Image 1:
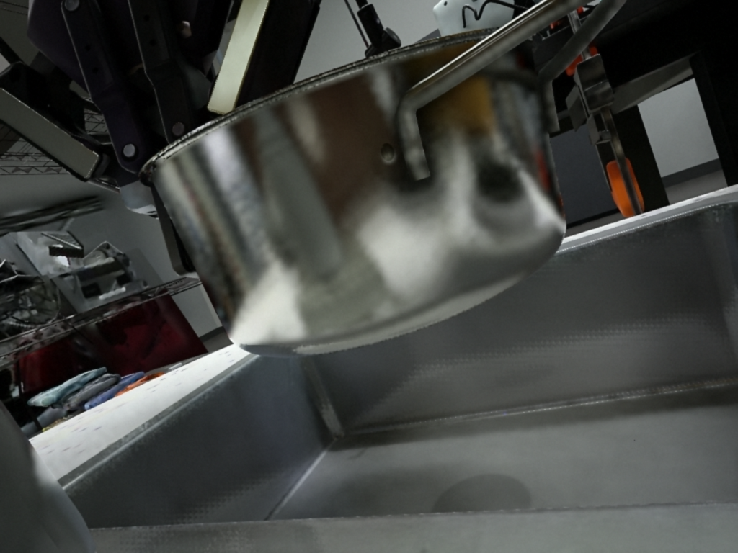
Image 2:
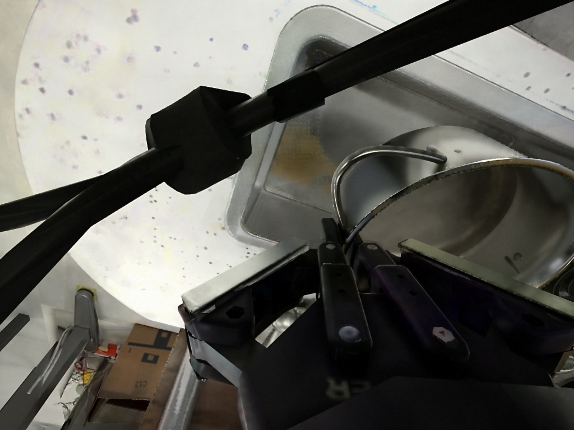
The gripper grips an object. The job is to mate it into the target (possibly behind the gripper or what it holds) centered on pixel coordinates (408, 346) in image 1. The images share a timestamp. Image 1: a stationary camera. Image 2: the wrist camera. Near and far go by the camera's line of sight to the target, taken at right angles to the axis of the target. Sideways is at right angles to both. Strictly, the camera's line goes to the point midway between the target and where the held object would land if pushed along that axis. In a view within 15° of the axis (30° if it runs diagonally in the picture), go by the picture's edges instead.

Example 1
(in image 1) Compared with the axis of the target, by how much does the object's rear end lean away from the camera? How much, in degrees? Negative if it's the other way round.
-4
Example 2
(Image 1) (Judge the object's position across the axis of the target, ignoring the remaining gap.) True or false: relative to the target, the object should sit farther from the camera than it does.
False
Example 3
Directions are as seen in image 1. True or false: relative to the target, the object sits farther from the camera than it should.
True
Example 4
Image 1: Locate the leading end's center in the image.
(396, 291)
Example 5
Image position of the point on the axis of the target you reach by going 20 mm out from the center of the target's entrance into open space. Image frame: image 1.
(386, 292)
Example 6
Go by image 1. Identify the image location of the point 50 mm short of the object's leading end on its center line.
(350, 155)
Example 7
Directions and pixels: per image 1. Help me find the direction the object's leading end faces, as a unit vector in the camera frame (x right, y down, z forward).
[0.32, 0.93, 0.18]
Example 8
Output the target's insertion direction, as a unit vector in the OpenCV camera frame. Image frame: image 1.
[0.38, 0.92, 0.11]
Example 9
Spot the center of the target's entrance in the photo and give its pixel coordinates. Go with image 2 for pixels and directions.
(398, 201)
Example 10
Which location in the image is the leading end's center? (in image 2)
(411, 201)
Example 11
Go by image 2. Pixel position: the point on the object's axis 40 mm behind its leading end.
(436, 239)
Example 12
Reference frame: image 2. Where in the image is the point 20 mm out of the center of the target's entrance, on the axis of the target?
(405, 215)
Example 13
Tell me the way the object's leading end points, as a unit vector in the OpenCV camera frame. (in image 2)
[-0.01, -0.62, 0.78]
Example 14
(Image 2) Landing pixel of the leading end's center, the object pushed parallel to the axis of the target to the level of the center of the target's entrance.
(404, 189)
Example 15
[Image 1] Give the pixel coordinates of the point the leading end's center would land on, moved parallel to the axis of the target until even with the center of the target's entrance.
(414, 335)
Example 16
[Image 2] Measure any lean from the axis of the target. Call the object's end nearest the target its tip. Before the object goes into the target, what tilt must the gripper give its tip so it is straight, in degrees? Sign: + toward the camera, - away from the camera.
-5°
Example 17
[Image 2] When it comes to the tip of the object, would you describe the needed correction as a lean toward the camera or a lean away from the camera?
Away
